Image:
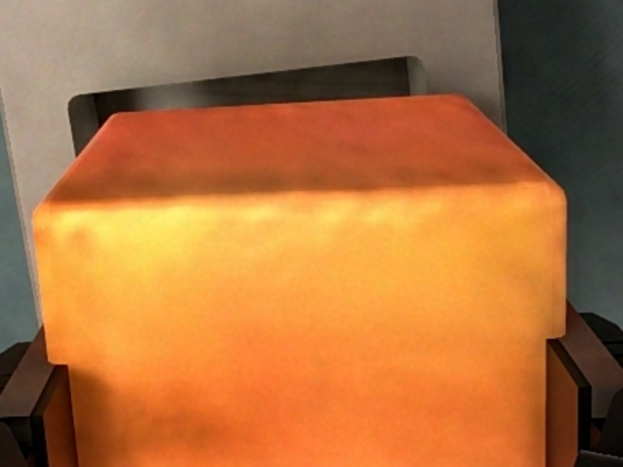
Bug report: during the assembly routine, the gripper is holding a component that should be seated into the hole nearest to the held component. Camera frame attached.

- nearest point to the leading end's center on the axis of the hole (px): (265, 251)

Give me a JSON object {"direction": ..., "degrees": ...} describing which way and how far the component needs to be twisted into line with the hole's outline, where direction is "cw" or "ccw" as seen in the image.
{"direction": "ccw", "degrees": 3}

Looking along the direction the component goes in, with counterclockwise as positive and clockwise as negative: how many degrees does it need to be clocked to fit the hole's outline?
3°
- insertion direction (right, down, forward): [0.00, -0.20, 0.98]
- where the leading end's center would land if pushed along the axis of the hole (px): (296, 260)

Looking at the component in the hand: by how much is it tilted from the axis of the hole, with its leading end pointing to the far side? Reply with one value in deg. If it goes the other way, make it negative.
-1

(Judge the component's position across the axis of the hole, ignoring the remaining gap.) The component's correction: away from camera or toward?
Toward the camera.

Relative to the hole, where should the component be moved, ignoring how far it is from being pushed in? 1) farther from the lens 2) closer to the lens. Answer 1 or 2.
2
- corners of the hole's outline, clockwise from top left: (65, 96), (425, 53), (454, 381), (118, 419)
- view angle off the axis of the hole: 18°

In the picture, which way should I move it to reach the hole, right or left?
left
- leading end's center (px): (297, 268)
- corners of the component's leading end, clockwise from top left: (108, 112), (468, 91), (474, 414), (139, 433)
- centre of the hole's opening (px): (266, 243)
